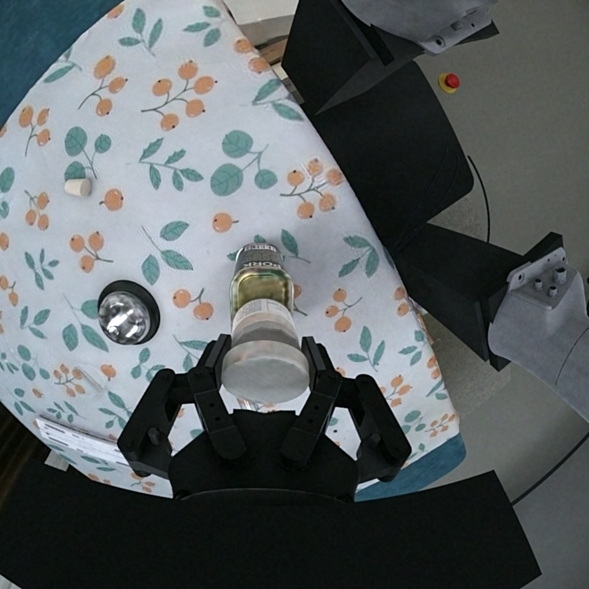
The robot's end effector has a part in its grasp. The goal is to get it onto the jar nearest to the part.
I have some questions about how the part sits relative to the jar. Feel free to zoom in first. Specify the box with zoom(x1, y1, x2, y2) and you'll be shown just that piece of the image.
zoom(170, 280, 330, 440)
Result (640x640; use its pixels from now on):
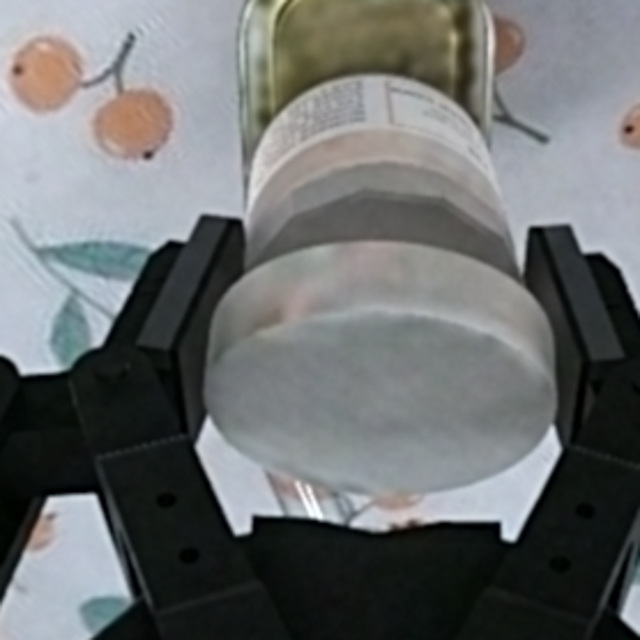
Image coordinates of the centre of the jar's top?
[383, 316]
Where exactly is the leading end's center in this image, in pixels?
[381, 350]
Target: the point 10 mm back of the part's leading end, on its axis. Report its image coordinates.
[380, 402]
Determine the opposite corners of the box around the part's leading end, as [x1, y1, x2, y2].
[211, 239, 552, 436]
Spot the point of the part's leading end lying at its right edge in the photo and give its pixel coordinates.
[553, 347]
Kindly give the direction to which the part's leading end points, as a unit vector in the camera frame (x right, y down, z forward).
[-0.04, -0.65, 0.76]
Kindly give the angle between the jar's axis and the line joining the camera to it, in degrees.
34°
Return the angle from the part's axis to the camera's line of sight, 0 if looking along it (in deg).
55°
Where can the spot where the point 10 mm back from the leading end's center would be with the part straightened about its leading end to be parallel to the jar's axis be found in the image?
[385, 387]
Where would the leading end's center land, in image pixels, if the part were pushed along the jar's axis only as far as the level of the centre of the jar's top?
[378, 315]
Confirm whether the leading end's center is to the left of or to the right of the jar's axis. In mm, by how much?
Left, 1 mm
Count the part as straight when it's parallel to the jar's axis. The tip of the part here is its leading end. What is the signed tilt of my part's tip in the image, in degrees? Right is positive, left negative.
6°
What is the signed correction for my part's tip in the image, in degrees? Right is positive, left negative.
-6°
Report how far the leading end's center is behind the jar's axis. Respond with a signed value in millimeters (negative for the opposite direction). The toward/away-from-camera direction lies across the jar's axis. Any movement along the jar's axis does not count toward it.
0
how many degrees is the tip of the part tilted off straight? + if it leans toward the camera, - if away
+19°
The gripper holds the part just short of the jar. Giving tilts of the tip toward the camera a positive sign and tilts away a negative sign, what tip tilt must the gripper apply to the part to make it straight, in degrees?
-19°
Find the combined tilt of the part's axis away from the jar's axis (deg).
20°
